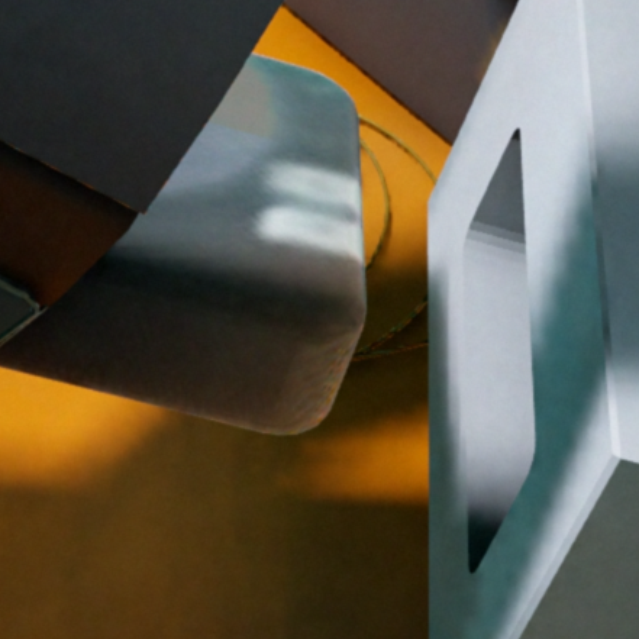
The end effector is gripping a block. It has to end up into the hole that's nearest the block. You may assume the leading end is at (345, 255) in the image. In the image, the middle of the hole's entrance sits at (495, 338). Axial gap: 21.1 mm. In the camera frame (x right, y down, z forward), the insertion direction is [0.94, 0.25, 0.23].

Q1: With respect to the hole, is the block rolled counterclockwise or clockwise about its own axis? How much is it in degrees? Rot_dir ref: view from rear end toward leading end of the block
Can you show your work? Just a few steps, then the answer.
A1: Across its leading end, its midline runs from (324, 310) to (367, 198)
Matched to the hole, that would run from (324, 304) to (367, 204)
So it's rolled about 7° counterclockwise
Final answer: counterclockwise, 7°
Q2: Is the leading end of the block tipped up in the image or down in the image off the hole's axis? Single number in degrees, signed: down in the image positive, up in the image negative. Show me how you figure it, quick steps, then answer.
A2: Leading end at (345, 255)
20 mm back along its center line: (193, 214)
If it were straight, that would be at (193, 214)
The difference has a component of 0.5 px down in the image
At about 8.03 px/mm, that's 0.5 / 8.03 = 0.1 mm
Its rear end leans asin(0.1 / 20) = 0° that way
Final answer: 0
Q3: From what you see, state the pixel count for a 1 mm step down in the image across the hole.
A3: 7.9
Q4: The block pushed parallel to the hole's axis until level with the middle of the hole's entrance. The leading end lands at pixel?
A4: (502, 297)
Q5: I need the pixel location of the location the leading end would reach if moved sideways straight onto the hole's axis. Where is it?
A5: (338, 296)
